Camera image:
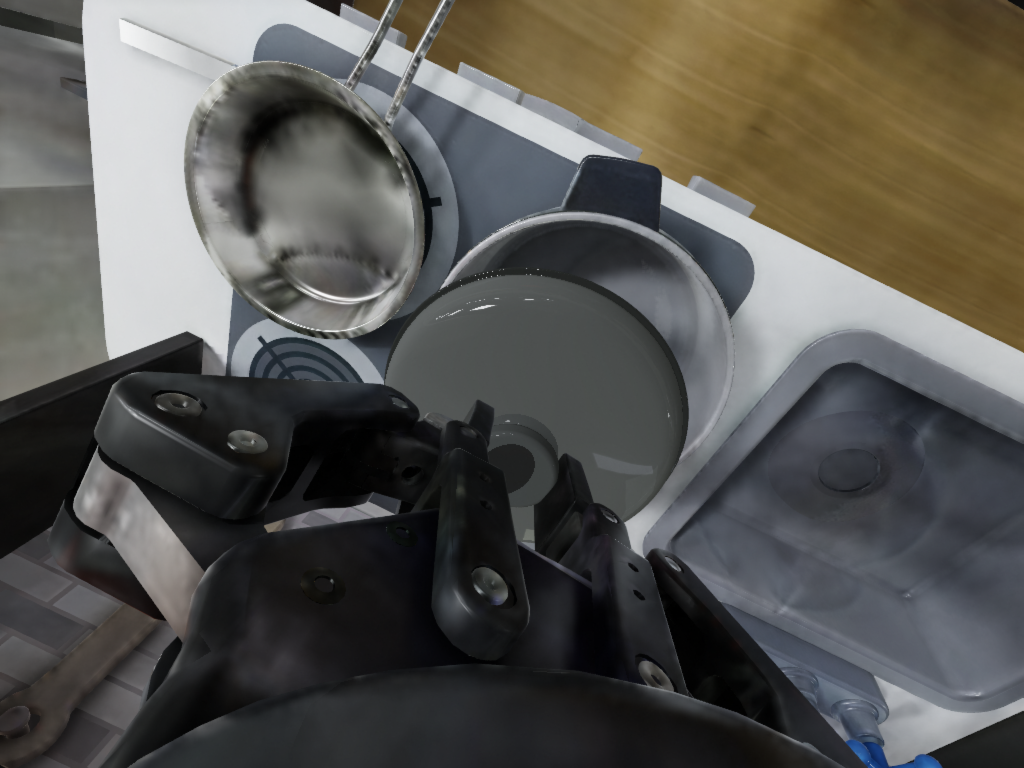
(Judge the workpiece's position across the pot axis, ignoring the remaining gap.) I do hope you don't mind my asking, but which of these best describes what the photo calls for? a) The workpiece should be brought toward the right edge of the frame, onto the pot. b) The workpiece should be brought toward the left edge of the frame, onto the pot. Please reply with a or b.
a

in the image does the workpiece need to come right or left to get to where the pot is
right

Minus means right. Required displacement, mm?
-11.2 mm

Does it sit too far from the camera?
Yes.

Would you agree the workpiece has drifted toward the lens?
No

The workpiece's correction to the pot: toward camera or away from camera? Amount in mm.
Toward camera, 17.3 mm.
